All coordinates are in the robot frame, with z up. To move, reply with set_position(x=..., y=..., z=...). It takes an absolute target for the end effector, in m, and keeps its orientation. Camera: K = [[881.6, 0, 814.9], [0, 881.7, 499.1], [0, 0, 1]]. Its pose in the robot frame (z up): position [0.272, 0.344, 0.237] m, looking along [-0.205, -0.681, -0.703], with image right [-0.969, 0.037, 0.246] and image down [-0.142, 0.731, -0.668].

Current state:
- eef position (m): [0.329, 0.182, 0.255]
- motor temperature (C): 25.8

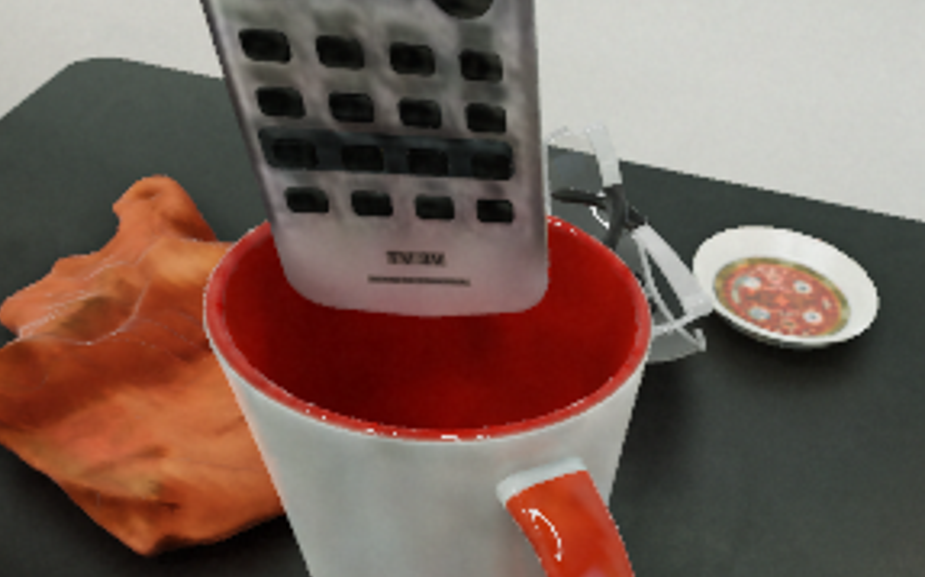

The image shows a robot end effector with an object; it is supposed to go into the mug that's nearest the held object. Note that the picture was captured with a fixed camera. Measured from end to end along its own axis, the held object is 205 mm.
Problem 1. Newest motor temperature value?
25.8 C
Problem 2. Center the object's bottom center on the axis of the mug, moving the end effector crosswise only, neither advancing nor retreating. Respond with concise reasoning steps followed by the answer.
Now at [0.329, 0.182, 0.255]
Move by [0.000, -0.009, 0.000]
x: 0.329 + 0.000 = 0.329
y: 0.182 - 0.009 = 0.173
z: 0.255 + 0.000 = 0.255
=> set_position(x=0.329, y=0.173, z=0.255)
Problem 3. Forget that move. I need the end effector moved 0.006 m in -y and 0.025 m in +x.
set_position(x=0.354, y=0.176, z=0.255)
